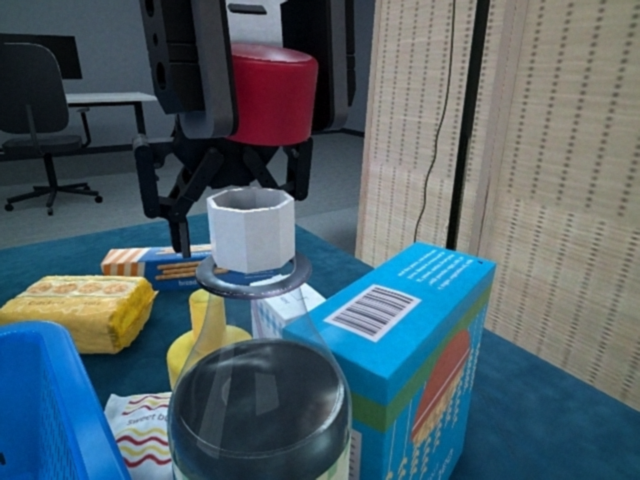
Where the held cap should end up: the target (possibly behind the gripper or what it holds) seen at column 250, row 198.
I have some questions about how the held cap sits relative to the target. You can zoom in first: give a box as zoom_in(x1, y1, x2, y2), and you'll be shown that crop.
zoom_in(90, 0, 380, 290)
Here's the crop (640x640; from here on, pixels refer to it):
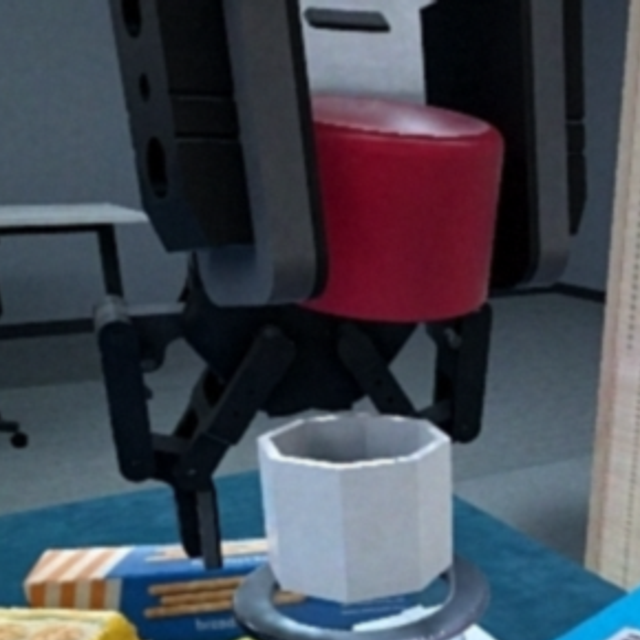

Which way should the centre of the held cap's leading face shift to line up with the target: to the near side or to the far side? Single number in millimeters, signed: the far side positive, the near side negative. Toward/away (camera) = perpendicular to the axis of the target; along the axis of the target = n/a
-13

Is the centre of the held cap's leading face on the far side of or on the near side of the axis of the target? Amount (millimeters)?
far side, 13 mm
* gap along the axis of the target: 17 mm
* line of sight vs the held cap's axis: 72.9 degrees

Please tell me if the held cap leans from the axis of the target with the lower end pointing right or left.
left

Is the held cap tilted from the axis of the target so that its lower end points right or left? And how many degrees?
left, 5.3 degrees
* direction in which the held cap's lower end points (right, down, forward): [-0.12, 0.85, 0.51]

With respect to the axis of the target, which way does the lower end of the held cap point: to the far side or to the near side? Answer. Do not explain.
far side
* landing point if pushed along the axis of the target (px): [381, 410]
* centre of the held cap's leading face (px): [376, 282]
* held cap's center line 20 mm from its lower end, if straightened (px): [369, 118]
